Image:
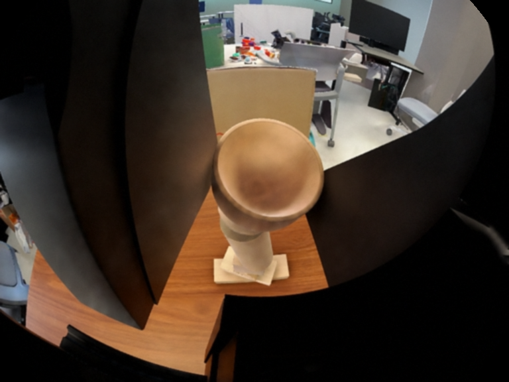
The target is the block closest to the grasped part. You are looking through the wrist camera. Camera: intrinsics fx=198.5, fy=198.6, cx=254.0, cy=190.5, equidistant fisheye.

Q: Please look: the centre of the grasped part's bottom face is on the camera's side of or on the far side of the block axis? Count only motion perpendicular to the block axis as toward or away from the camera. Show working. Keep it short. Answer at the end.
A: Lower end at [249, 204], block at [243, 220]
Gap along the axis ≈ 7.4 mm
Pushed straight on, it lands at [249, 209]
Its miss has a component of 9.9 px away from the camera
Scale that way ≈ 1.29 px/mm
Offset = 9.9 / 1.29 = 7.7 mm
Answer: far side
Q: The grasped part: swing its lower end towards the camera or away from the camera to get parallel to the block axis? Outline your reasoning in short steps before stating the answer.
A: Lower end at [249, 204]
50 mm back along its center line: [268, 171]
If it were straight, that would be at [247, 145]
The difference has a component of 22.9 px towards the camera
At about 1.58 px/mm, that's 22.9 / 1.58 = 14.5 mm
Its tail end leans asin(14.5 / 50) = 17° that way, so its lower end points away from the camera
Answer: towards
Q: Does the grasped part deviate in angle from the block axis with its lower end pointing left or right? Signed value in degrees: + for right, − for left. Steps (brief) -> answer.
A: Lower end at [249, 204]
50 mm back along its center line: [268, 171]
If it were straight, that would be at [247, 145]
The difference has a component of 18.0 px right
At about 2.27 px/mm, that's 18.0 / 2.27 = 7.9 mm
Its tail end leans asin(7.9 / 50) = 9° that way, so its lower end points left
Answer: -9
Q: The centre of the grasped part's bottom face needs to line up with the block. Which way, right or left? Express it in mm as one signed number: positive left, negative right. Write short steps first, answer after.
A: Lower end at [249, 204], block at [243, 220]
Gap along the axis ≈ 7.4 mm
Pushed straight on, it lands at [249, 209]
Its miss has a component of 6.5 px right
Scale that way ≈ 1.48 px/mm
Offset = 6.5 / 1.48 = 4.4 mm
Answer: 4.4
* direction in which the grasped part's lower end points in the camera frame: [-0.19, 0.33, 0.92]
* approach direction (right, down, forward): [-0.01, 0.59, 0.80]
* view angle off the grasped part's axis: 18°
